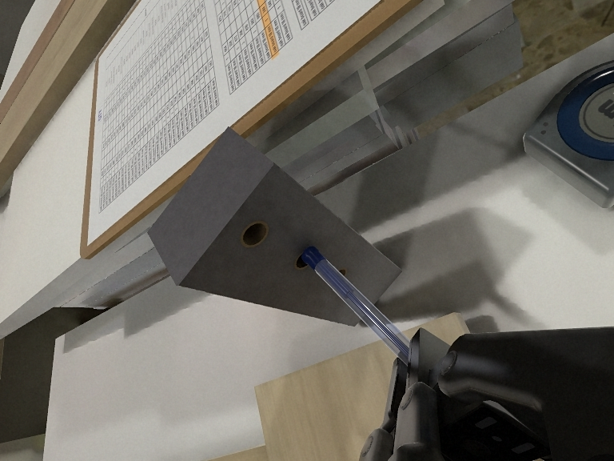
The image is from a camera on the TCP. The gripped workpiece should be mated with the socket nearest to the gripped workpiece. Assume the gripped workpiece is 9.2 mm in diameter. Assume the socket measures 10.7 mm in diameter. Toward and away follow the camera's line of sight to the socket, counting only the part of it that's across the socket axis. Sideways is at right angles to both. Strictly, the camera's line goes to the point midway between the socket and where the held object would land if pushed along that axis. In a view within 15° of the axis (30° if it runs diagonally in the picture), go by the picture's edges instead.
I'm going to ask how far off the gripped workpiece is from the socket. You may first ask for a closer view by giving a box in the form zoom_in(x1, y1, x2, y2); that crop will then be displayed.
zoom_in(270, 210, 370, 310)
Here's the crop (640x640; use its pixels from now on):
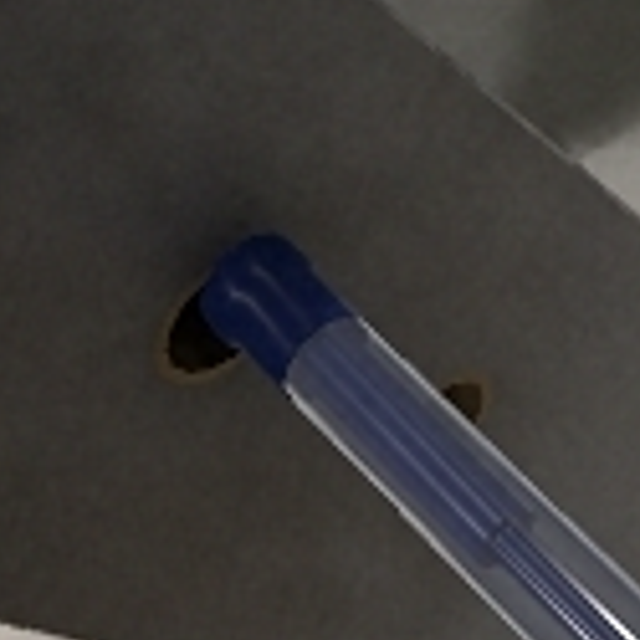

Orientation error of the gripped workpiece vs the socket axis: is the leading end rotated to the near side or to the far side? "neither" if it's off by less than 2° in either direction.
neither

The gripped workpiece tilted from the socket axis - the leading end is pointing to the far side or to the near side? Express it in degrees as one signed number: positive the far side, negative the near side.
0.6

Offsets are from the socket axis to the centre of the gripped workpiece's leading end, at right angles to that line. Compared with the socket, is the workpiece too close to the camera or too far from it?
Too close
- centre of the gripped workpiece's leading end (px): (247, 279)
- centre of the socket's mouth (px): (222, 318)
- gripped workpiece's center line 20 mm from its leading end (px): (413, 445)
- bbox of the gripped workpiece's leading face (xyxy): [199, 231, 293, 325]
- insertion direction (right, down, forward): [-0.59, -0.55, 0.59]
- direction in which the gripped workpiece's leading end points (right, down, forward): [-0.58, -0.55, 0.60]
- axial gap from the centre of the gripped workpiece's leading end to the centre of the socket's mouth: 1 mm
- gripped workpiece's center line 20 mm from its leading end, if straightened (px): (414, 445)
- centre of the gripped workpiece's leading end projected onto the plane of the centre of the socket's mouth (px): (237, 270)
